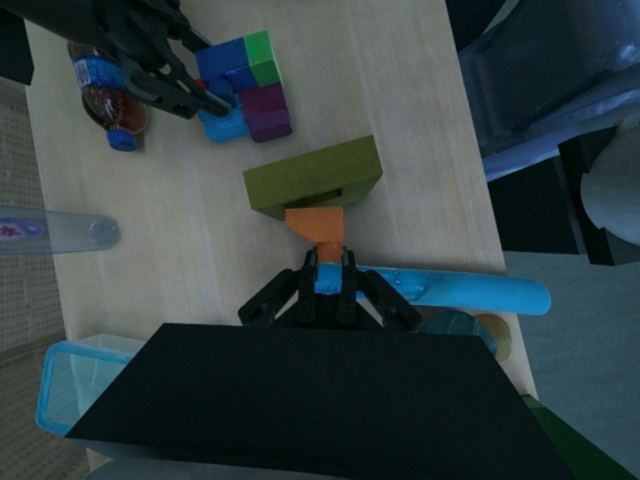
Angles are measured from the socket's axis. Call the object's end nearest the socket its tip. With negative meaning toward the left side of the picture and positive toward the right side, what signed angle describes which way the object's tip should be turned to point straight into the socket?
-12°
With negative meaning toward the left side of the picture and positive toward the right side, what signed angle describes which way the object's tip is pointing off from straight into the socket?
+12°
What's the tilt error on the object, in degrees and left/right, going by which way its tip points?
12° right
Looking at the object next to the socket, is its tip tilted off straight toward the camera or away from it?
Its tip is tilted off away from the camera.
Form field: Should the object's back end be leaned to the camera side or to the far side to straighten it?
The back end should be leaned 8° to the far side.
